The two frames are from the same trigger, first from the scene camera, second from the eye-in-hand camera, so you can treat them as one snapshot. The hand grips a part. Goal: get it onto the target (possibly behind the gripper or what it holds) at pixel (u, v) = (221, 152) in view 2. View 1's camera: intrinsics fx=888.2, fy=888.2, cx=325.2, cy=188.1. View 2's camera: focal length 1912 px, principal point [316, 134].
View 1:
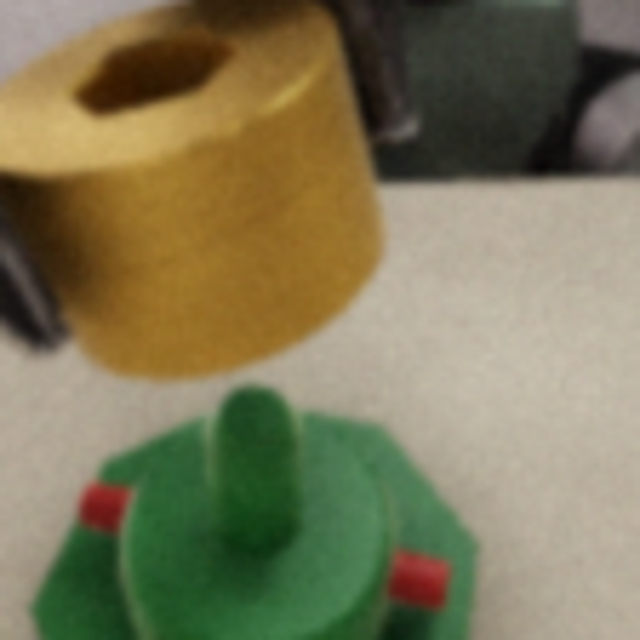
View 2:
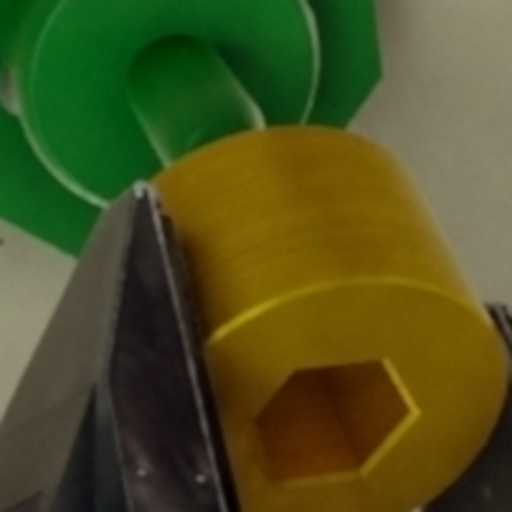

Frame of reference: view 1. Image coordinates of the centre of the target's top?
[252, 410]
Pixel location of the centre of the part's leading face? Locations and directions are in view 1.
[225, 260]
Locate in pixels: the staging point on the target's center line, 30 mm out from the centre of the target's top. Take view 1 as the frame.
[236, 131]
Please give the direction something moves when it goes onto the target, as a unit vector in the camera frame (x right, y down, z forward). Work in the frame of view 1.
[-0.02, 0.79, 0.62]
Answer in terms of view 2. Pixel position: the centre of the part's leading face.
[263, 264]
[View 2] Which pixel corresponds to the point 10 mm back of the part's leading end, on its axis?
[300, 355]
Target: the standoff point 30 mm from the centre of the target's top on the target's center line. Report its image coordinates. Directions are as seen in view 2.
[328, 317]
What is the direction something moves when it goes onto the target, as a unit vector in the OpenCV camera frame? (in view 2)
[-0.29, -0.37, 0.89]
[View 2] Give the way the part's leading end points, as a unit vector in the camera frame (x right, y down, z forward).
[-0.29, -0.59, 0.75]
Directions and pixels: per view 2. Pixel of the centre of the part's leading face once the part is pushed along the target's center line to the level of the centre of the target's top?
[210, 178]
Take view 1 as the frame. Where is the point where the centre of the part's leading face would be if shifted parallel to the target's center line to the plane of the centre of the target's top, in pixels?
[235, 395]
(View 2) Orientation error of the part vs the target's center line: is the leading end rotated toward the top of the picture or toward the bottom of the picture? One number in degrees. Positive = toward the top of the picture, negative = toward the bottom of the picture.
15
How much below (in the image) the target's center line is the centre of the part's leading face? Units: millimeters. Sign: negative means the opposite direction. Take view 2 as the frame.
2.2
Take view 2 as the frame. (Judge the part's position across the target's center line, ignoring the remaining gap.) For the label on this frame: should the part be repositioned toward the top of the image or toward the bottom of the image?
Top
